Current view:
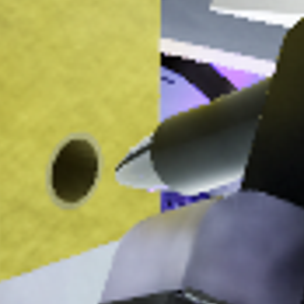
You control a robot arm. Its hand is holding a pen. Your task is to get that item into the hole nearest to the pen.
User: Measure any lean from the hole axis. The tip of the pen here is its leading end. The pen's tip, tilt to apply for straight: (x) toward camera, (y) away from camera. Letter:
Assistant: x

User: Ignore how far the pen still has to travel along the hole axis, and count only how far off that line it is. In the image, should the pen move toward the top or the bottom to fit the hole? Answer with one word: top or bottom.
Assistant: bottom

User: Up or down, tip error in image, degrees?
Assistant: Down 14°

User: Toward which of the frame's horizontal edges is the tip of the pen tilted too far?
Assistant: Toward the bottom edge

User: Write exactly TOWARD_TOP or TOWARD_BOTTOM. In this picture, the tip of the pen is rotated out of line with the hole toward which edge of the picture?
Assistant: TOWARD_BOTTOM

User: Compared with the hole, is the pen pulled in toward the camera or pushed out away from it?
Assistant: Pushed out

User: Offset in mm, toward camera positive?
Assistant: -3.7 mm
